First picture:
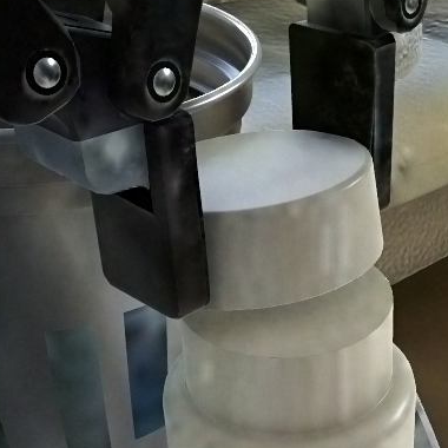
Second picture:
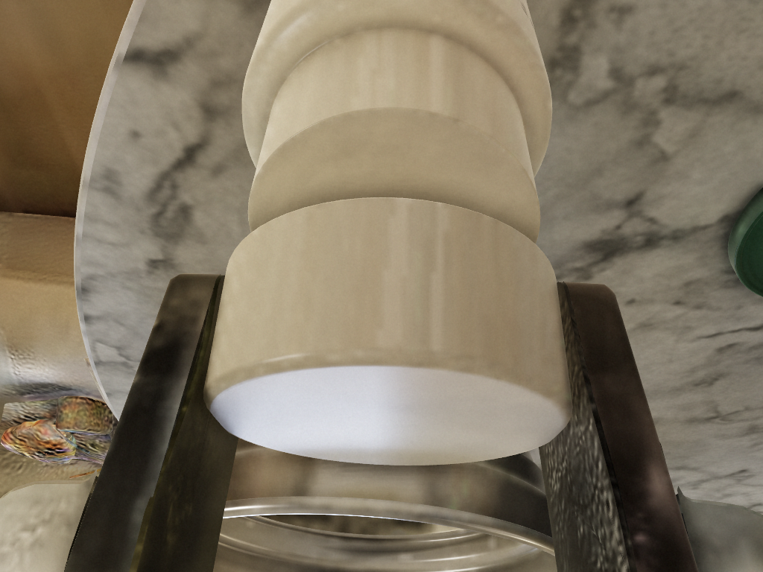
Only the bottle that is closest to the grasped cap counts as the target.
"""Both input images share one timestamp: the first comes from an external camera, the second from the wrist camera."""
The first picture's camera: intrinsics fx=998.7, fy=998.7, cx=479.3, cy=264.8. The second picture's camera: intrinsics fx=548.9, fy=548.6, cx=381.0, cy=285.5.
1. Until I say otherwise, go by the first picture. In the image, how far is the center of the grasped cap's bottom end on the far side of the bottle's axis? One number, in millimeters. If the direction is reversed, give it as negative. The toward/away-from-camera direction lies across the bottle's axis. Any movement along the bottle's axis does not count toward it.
+4
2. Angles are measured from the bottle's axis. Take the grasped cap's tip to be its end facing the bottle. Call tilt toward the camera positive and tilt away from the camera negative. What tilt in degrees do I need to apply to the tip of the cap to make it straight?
-7°
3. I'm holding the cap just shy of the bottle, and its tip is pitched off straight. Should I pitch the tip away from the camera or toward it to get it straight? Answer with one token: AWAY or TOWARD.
AWAY
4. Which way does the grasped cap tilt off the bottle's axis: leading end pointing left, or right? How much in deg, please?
Right, 7°
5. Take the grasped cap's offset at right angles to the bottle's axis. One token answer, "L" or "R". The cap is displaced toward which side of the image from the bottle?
L
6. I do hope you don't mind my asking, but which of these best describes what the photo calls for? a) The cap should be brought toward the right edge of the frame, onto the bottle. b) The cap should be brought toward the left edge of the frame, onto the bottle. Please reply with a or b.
a
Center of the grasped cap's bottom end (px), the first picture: [265, 256]
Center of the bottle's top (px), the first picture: [287, 294]
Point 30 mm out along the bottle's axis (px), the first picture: [282, 155]
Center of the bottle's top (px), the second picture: [393, 237]
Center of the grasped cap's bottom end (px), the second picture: [391, 298]
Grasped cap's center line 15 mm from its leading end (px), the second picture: [388, 400]
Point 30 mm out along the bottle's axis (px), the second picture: [387, 440]
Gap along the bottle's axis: 6 mm
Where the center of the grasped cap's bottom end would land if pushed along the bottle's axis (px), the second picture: [392, 264]
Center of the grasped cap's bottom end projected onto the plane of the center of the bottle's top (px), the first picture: [266, 283]
